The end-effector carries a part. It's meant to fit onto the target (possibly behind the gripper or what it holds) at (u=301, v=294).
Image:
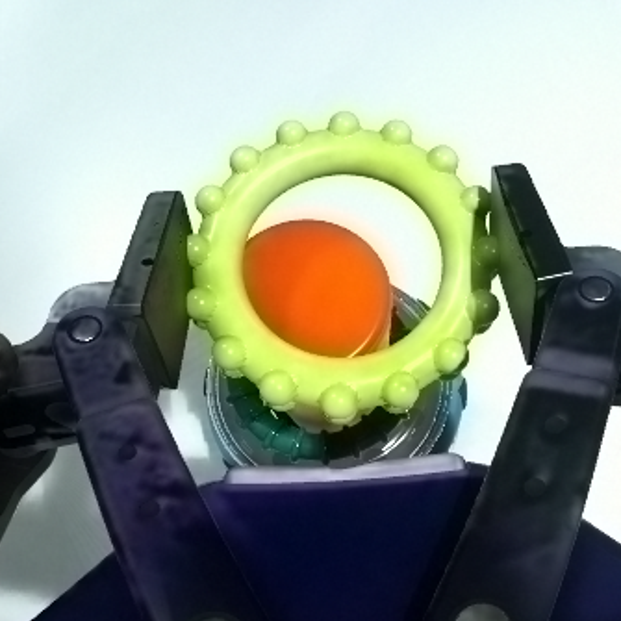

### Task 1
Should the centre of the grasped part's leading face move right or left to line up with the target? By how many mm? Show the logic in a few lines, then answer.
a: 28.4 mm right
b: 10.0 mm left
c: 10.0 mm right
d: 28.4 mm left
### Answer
Bottom at x=343, y=272, target at x=301, y=294
Gap along the axis ≈ 5.6 mm
Pushed straight on, it lands at x=344, y=281
Its miss has a component of 44.7 px right
Scale that way ≈ 4.47 px/mm
Offset = 44.7 / 4.47 = 10.0 mm
Answer: b

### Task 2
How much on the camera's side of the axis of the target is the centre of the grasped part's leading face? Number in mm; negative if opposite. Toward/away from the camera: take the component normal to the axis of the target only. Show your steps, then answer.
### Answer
Bottom at x=343, y=272, target at x=301, y=294
Gap along the axis ≈ 5.6 mm
Pushed straight on, it lands at x=344, y=281
Its miss has a component of 3.4 px away from the camera
Scale that way ≈ 4.12 px/mm
Offset = 3.4 / 4.12 = 0.8 mm
Answer: -0.8
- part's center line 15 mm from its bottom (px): x=340, y=250
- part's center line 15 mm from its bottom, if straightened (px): x=339, y=246
